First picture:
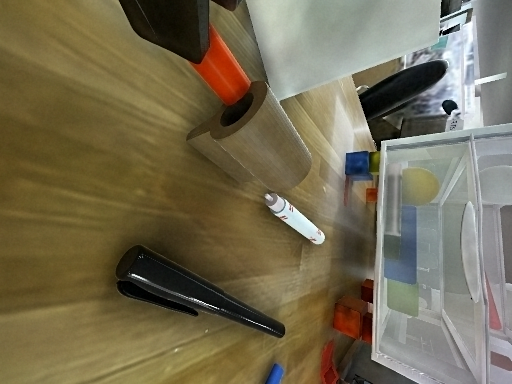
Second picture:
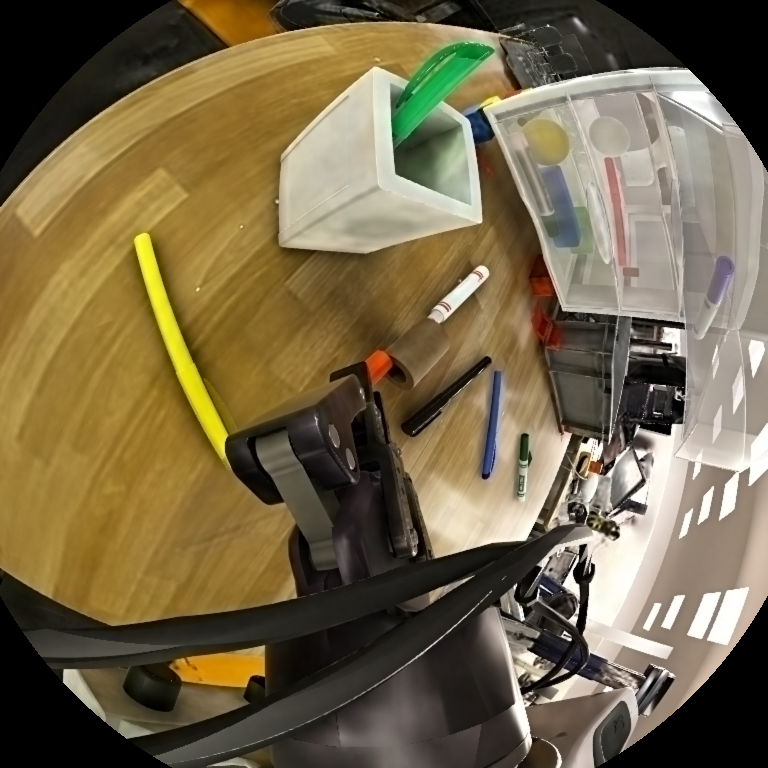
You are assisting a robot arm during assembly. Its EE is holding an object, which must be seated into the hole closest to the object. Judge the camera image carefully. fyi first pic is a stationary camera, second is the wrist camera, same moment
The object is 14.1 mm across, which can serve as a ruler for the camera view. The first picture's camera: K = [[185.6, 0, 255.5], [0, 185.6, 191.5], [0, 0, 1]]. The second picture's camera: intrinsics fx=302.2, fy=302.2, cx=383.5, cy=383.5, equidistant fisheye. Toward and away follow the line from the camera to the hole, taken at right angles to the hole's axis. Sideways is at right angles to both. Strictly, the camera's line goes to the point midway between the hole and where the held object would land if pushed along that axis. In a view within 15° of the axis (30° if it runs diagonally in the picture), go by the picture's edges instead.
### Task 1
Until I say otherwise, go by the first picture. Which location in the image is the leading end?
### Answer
(237,93)
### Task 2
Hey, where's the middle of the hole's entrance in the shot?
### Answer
(236,109)
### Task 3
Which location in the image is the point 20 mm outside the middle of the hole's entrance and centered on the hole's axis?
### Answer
(196,61)
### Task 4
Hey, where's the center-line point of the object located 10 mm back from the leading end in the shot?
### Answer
(221,72)
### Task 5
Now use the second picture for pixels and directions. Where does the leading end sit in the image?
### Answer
(384,359)
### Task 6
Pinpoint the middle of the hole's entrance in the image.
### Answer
(395,372)
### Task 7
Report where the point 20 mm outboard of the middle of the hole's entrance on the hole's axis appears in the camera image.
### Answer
(375,393)
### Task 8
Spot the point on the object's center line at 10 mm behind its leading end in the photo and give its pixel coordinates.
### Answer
(373,368)
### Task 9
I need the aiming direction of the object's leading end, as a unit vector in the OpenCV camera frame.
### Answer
[0.64, -0.64, 0.42]
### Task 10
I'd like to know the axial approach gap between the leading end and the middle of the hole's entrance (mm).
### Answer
0.1
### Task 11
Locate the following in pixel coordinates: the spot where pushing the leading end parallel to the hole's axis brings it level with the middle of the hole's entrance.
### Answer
(384,358)
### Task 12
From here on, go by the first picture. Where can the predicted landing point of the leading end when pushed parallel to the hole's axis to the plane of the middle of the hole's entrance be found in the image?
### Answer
(237,93)
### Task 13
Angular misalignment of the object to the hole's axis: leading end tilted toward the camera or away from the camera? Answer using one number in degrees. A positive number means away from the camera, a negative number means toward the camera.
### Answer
-0.3
